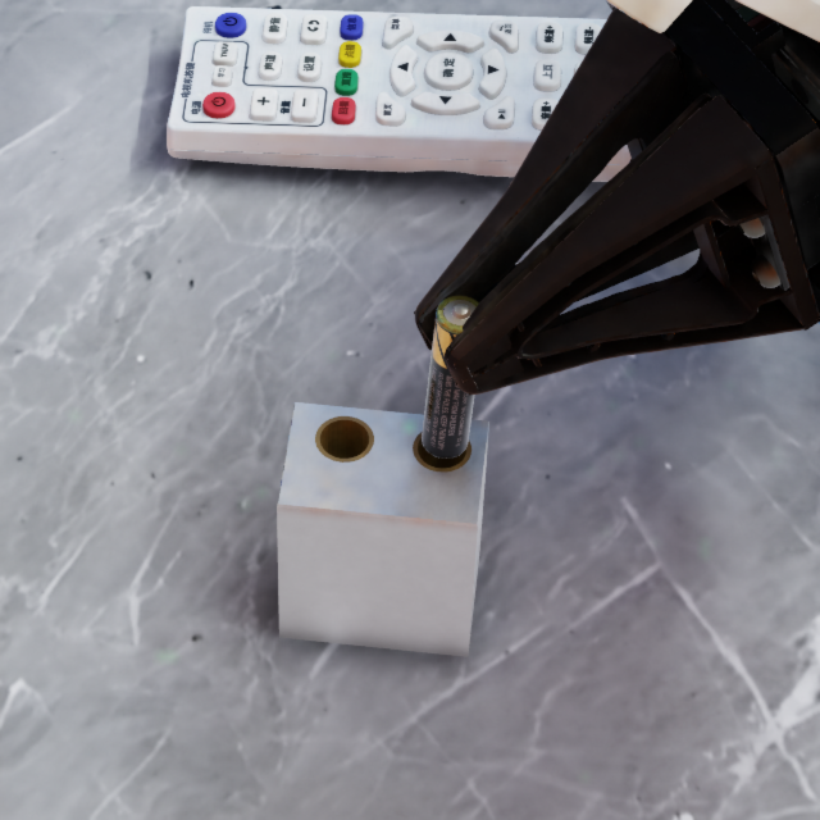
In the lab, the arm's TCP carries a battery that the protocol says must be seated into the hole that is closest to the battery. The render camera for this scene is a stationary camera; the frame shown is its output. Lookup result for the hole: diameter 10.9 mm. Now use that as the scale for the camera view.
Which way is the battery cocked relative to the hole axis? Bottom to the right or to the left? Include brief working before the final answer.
Bottom at [444, 442]
30 mm back along its center line: [455, 353]
If it were straight, that would be at [449, 354]
The difference has a component of 6.2 px to the right
At about 4.72 px/mm, that's 6.2 / 4.72 = 1.3 mm
Its rear end leans asin(1.3 / 30) = 2° that way, so its bottom points to the left
Answer: Left
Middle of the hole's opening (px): [442, 448]
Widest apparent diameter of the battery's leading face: 47 px
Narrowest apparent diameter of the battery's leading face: 36 px
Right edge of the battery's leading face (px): [467, 444]
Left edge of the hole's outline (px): [417, 447]
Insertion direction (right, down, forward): [-0.03, 0.63, 0.78]
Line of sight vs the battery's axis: 39°
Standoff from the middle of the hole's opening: 2.4 mm
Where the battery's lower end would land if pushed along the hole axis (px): [444, 449]
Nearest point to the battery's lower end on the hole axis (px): [442, 441]
